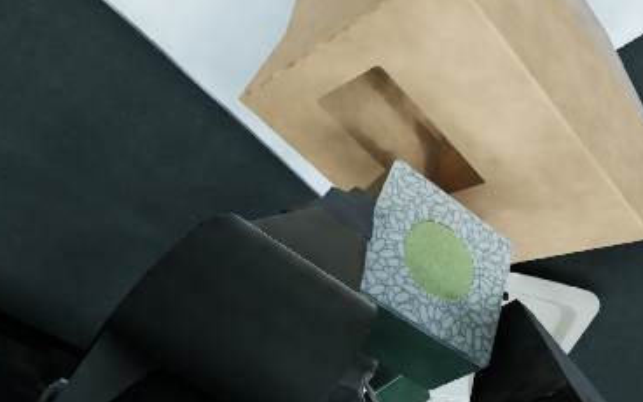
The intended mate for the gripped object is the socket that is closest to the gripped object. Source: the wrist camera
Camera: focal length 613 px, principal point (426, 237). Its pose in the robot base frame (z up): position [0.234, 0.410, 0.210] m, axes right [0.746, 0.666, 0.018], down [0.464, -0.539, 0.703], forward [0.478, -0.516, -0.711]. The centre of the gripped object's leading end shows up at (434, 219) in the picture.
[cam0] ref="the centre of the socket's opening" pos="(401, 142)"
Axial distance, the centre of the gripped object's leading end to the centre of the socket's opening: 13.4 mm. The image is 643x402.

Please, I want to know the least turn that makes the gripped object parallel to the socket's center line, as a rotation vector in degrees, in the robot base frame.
[8, 2, 2]

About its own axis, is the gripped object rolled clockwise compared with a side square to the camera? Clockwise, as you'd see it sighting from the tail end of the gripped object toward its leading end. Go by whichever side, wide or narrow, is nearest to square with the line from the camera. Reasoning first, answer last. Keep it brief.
Across its leading end, its midline runs from (374, 177) to (489, 259)
Square to the camera, that would run from (365, 194) to (503, 245)
So it's rolled about 23° clockwise
Final answer: Yes

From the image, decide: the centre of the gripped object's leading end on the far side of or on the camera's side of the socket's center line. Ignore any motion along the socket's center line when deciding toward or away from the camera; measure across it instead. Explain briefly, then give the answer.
Leading end at (434, 219), socket at (401, 142)
Gap along the axis ≈ 13.4 mm
Pushed straight in, it lands at (450, 180)
Its miss has a component of 14.6 px away from the camera
Scale that way ≈ 2.45 px/mm
Offset = 14.6 / 2.45 = 6.0 mm
Final answer: Far side

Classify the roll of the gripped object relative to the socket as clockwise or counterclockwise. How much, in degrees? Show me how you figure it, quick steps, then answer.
Across its leading end, its midline runs from (374, 177) to (489, 259)
Matched to the socket, that would run from (386, 169) to (476, 265)
So it's rolled about 14° counterclockwise
Final answer: Counterclockwise, 14 degrees

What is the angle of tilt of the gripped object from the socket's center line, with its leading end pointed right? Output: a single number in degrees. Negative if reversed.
-1

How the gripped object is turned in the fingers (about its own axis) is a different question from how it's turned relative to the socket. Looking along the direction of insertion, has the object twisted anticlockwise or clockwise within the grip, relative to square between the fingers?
anticlockwise

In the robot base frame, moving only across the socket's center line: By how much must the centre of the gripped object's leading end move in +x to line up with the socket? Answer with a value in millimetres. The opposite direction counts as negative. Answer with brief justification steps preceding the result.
Move right ≈ -15.3 mm, along [0.89, 0.36, 0.27]
Move away from the camera ≈ -6.0 mm, along [0.43, -0.86, -0.28]
x: -15.3 × 0.89 + -6.0 × 0.43 = -16.2 mm
Final answer: -16.2

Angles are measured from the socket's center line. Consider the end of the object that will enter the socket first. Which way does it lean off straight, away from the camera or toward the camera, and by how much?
Away from the camera, 8°

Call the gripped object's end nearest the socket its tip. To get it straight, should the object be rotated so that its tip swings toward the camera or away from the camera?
Toward the camera

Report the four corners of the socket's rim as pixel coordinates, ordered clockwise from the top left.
(314, 100), (379, 64), (487, 182), (419, 203)

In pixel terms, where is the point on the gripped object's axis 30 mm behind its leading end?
(398, 317)

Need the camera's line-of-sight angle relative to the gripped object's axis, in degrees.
49 degrees

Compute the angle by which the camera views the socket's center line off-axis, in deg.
51 degrees

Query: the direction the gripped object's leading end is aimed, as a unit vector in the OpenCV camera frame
[0.27, -0.72, 0.64]

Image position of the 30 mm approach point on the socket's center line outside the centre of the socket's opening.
(355, 236)

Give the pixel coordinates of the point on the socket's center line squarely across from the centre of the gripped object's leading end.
(382, 181)
